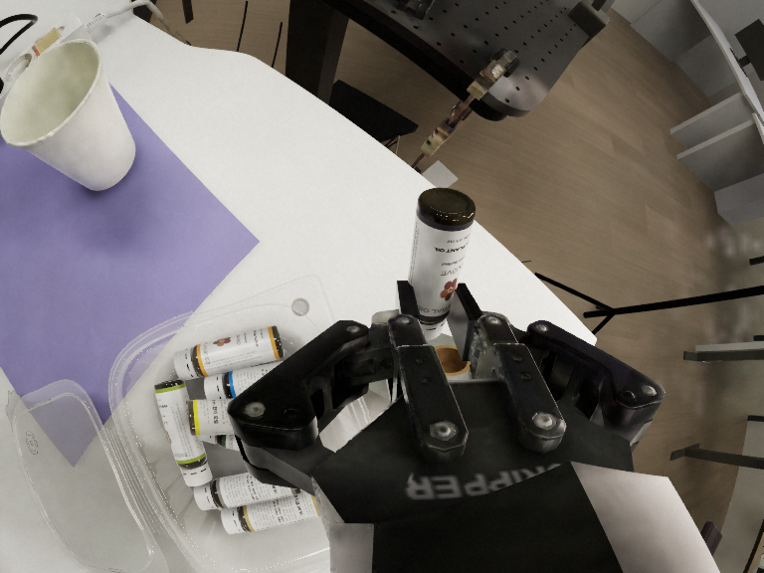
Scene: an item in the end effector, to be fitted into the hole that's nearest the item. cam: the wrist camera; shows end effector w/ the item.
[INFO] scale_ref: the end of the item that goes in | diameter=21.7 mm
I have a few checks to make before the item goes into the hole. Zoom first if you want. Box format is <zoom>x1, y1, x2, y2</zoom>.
<zoom>270, 140, 540, 410</zoom>
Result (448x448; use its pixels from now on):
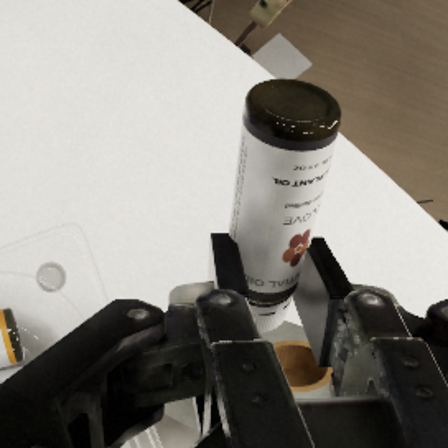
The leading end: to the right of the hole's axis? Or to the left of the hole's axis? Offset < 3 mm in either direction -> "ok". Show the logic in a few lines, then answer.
Leading end at (255, 307), hole at (294, 364)
Gap along the axis ≈ 27.3 mm
Pushed straight in, it lands at (252, 371)
Its miss has a component of 41.0 px to the left
Scale that way ≈ 2.78 px/mm
Offset = 41.0 / 2.78 = 14.7 mm
=> left
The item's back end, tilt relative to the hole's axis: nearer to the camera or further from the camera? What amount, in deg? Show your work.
If it were straight, the item would be seen about 57° from end-on
It's seen about 39° from end-on
Its back end leans 57 - 39 = 18° nearer to the camera, so its leading end points further from the camera
=> nearer, 18 degrees
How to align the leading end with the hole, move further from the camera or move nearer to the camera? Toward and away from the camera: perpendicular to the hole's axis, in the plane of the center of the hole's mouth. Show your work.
Leading end at (255, 307), hole at (294, 364)
Gap along the axis ≈ 27.3 mm
Pushed straight in, it lands at (252, 371)
Its miss has a component of 9.4 px nearer to the camera
Scale that way ≈ 1.75 px/mm
Offset = 9.4 / 1.75 = 5.4 mm
=> further
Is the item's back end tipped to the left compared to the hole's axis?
no
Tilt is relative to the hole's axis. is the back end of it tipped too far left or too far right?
right
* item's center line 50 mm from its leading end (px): (277, 191)
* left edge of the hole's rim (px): (260, 363)
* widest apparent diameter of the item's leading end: 64 px
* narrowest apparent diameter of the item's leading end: 50 px
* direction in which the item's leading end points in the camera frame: [-0.04, 0.70, 0.71]
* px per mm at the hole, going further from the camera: 1.7
